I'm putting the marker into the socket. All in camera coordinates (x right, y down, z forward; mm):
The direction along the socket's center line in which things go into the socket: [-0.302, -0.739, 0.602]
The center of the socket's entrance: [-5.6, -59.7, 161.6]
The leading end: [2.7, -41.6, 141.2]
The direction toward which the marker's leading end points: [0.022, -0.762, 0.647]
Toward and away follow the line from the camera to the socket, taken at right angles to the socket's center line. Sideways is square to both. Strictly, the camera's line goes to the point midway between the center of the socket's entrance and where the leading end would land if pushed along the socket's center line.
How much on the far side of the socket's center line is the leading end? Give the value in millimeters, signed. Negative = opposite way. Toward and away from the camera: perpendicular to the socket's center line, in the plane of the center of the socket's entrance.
-4.1
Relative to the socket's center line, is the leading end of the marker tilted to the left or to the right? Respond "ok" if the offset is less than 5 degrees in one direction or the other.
right
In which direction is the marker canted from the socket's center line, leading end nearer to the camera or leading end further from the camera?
further
